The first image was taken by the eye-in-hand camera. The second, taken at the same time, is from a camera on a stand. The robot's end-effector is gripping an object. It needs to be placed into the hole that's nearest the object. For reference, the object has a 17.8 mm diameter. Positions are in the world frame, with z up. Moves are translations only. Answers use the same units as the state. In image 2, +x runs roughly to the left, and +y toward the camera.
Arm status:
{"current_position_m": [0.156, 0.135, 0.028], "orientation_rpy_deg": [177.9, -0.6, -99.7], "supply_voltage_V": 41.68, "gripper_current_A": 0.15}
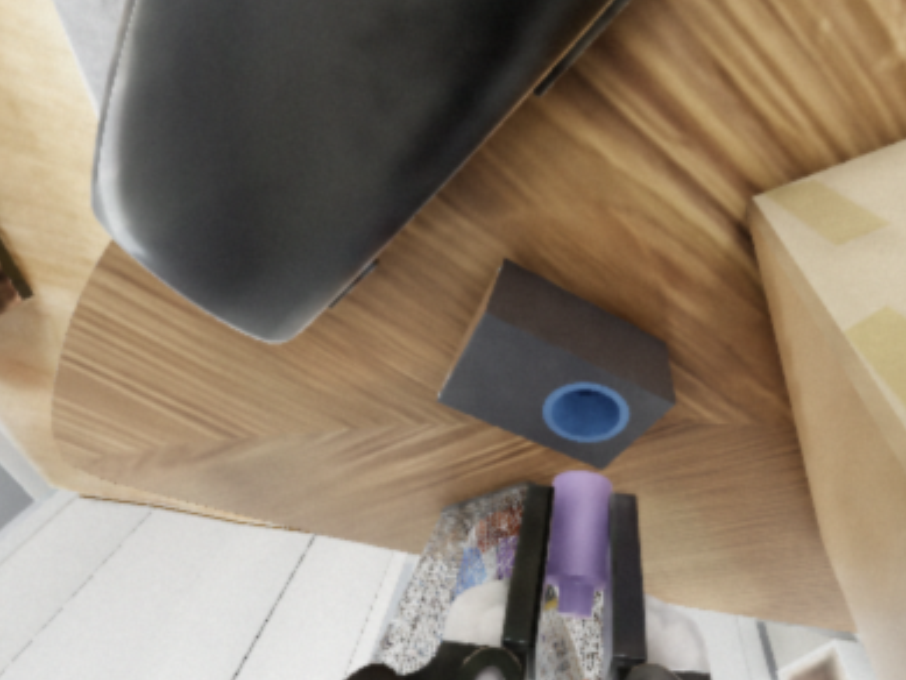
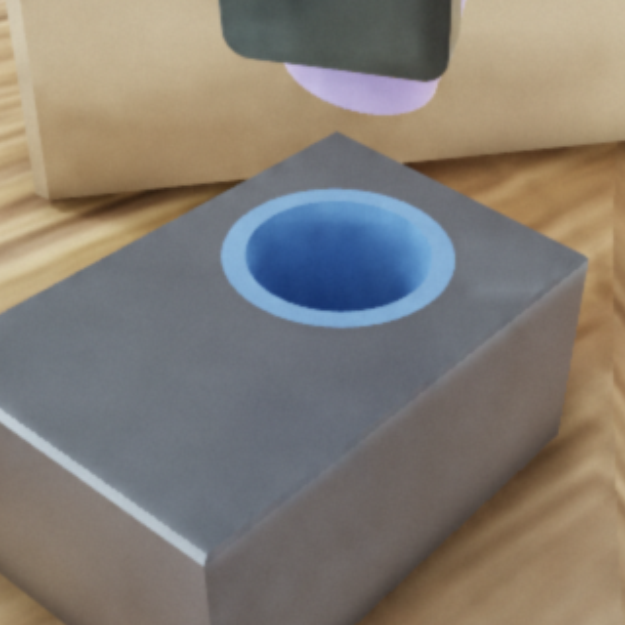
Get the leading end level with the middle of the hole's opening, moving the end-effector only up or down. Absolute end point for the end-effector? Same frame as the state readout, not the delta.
[0.156, 0.135, 0.004]
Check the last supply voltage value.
41.68 V
